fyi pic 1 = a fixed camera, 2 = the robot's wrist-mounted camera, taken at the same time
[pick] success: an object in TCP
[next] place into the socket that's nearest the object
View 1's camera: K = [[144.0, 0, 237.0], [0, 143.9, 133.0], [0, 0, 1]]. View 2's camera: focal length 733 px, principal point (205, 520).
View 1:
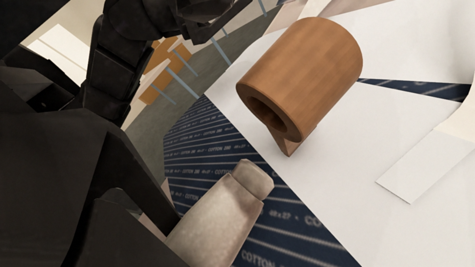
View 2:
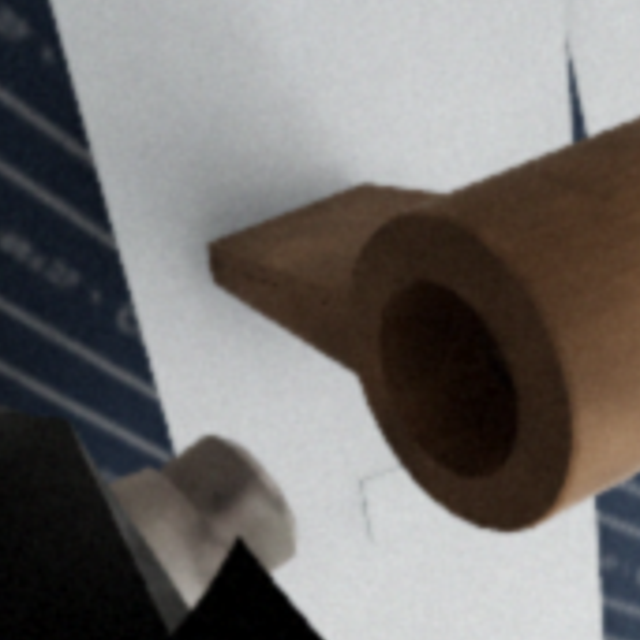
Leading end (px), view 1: (258, 169)
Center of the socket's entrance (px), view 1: (265, 115)
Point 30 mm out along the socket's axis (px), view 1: (227, 156)
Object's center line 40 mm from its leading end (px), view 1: (209, 234)
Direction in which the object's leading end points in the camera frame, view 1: [0.64, -0.75, 0.20]
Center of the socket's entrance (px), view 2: (441, 383)
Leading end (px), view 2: (258, 490)
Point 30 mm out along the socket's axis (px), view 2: (243, 474)
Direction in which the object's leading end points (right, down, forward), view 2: [0.80, -0.57, 0.22]
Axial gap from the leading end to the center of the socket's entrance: 24 mm
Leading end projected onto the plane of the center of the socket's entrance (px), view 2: (391, 427)
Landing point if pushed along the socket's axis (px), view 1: (288, 137)
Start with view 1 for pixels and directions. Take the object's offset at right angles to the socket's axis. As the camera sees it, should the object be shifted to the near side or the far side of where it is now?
the near side
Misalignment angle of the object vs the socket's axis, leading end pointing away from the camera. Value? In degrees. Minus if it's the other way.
9.3
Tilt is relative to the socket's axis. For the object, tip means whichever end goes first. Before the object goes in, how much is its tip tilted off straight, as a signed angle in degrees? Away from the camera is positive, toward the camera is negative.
+9.3°
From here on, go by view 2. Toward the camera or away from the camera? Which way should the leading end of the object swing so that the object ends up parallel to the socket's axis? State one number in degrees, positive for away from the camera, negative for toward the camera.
-1.3
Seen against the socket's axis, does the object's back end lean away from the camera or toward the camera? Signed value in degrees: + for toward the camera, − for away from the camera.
1.3
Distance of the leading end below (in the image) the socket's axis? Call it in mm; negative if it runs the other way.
3
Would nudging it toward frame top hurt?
No
